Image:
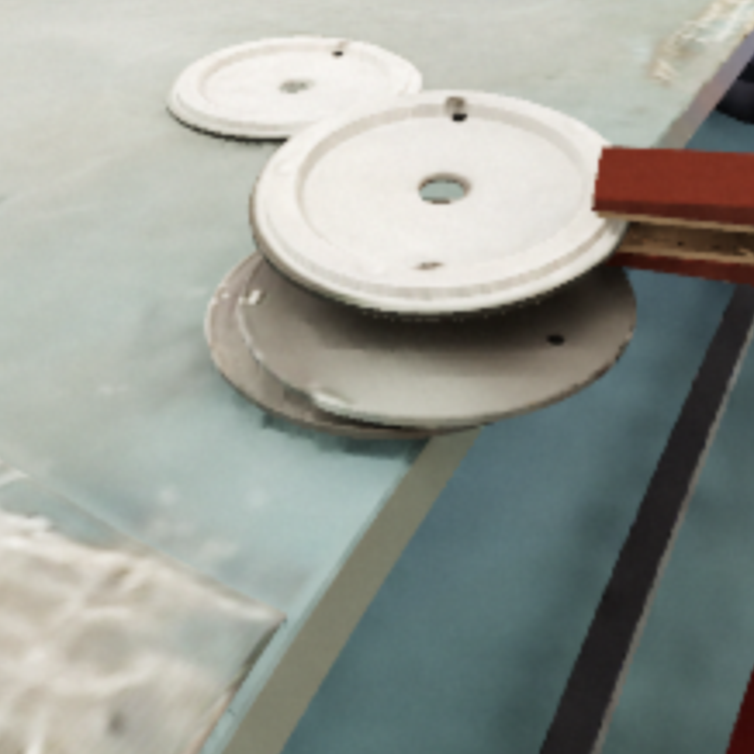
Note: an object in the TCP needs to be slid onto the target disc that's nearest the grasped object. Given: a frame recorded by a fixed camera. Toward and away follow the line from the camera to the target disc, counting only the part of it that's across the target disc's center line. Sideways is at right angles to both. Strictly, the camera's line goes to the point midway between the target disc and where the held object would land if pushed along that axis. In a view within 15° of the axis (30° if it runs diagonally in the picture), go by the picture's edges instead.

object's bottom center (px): (441, 195)
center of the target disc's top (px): (437, 289)
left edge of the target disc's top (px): (239, 292)
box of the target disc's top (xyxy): [238, 197, 636, 416]
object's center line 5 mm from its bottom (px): (441, 177)
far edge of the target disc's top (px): (438, 197)
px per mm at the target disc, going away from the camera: 2.3
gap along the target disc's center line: 14.9 mm
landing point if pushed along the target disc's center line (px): (440, 249)
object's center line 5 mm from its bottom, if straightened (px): (442, 176)
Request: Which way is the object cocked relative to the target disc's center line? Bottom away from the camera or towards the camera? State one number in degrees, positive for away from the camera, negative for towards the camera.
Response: 7
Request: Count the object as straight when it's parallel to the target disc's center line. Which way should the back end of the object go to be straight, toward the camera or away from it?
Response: Away from the camera, by 7°.
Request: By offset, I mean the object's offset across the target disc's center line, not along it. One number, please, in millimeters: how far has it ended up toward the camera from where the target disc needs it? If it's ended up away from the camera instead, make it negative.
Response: -18.9 mm
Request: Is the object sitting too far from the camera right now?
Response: Yes
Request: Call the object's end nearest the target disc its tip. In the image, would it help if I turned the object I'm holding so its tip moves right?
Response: No
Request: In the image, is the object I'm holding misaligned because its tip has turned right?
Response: Yes
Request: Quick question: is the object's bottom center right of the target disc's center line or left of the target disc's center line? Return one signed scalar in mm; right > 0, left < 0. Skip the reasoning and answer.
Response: 0.8
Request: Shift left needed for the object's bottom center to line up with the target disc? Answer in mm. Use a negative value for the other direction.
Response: 0.8
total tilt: 7°
